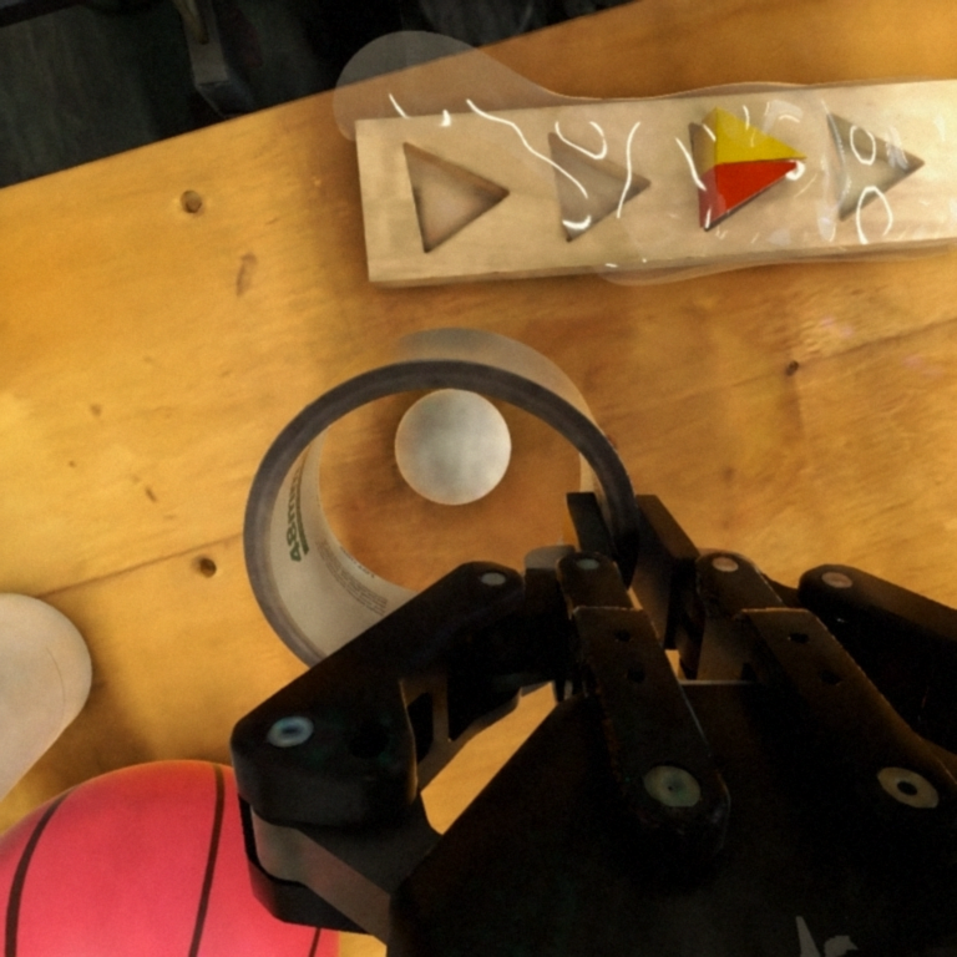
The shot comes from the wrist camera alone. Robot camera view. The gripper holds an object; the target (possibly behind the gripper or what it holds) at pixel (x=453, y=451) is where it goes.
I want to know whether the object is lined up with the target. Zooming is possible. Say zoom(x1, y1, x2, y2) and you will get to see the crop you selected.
zoom(300, 240, 750, 690)
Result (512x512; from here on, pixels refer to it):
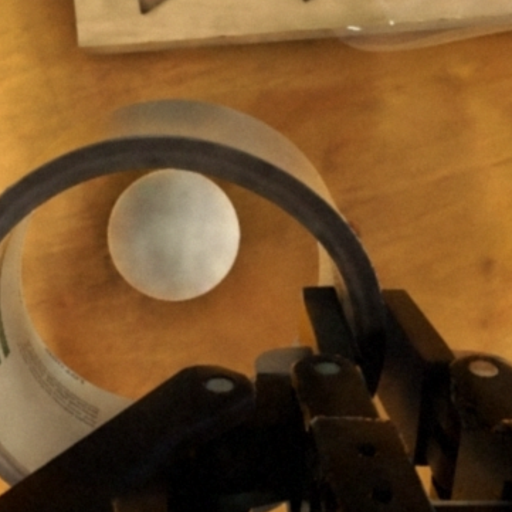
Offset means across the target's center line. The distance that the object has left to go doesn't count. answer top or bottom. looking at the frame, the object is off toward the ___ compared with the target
bottom
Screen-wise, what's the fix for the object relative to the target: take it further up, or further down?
Take it further up on the screen.
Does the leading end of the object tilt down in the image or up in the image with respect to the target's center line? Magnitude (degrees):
13.9° up
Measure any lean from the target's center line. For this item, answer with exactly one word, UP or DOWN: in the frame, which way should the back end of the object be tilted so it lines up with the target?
UP
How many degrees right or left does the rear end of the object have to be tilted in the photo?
3.4° right.
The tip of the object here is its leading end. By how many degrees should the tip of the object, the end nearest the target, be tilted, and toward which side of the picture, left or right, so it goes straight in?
3.4° to the left
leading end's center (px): (167, 271)
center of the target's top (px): (174, 239)
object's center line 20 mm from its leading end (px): (162, 300)
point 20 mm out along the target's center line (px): (175, 245)
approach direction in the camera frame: [-0.05, -0.11, 0.99]
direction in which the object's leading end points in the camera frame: [0.01, -0.35, 0.94]
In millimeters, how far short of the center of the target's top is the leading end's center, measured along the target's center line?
Hard to tell from nearly end-on: roughly 3 to 26 mm. A side view would help.
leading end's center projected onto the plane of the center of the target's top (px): (167, 265)
